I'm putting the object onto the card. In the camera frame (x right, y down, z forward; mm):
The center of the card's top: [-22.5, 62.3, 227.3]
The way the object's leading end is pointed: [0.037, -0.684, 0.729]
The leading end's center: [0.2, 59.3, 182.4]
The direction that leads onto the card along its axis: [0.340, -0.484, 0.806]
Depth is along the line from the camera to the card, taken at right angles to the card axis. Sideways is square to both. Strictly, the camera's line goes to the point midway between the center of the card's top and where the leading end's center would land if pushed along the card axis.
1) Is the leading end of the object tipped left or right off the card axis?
left

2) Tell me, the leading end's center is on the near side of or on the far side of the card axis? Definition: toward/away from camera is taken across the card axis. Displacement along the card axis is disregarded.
near side

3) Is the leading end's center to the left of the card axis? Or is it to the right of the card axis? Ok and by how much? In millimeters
right, 22.7 mm

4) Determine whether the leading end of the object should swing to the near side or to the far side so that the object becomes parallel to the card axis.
far side
